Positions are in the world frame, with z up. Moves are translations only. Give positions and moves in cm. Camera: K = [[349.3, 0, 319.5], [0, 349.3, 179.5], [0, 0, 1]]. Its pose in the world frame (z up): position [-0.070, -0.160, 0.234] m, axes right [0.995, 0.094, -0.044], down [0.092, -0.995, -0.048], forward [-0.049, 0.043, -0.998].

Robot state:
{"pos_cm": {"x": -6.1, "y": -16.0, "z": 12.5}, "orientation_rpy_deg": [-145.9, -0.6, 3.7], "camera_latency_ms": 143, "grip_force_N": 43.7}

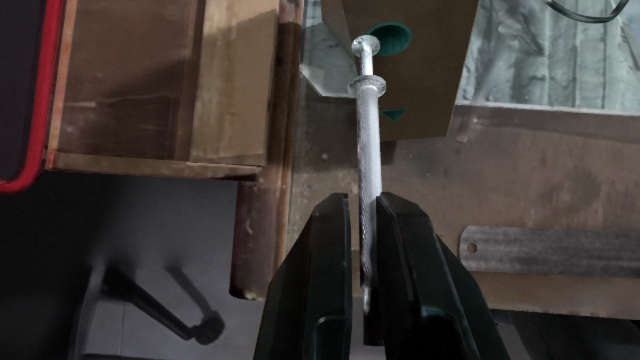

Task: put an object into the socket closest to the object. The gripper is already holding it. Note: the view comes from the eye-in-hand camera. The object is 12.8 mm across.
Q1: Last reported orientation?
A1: [-145.9, -0.6, 3.7]
